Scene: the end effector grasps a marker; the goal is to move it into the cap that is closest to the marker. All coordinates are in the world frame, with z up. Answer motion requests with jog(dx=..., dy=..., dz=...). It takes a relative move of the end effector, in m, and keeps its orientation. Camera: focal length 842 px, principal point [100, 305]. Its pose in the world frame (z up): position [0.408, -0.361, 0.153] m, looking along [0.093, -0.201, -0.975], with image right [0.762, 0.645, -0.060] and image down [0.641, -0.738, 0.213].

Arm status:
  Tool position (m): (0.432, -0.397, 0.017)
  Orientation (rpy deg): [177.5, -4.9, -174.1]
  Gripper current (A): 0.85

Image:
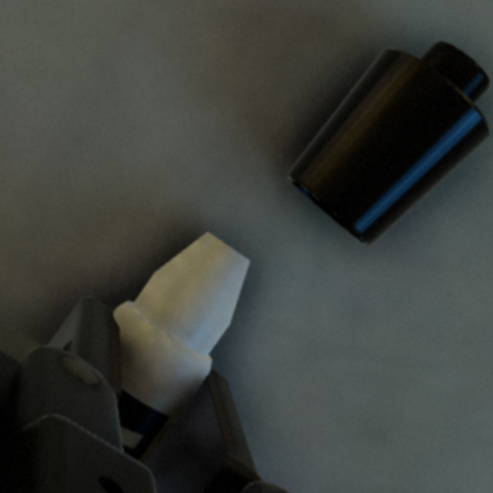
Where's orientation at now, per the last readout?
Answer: [177.5, -4.9, -174.1]
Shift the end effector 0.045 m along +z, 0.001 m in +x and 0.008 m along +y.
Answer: jog(dx=0.001, dy=0.008, dz=0.045)
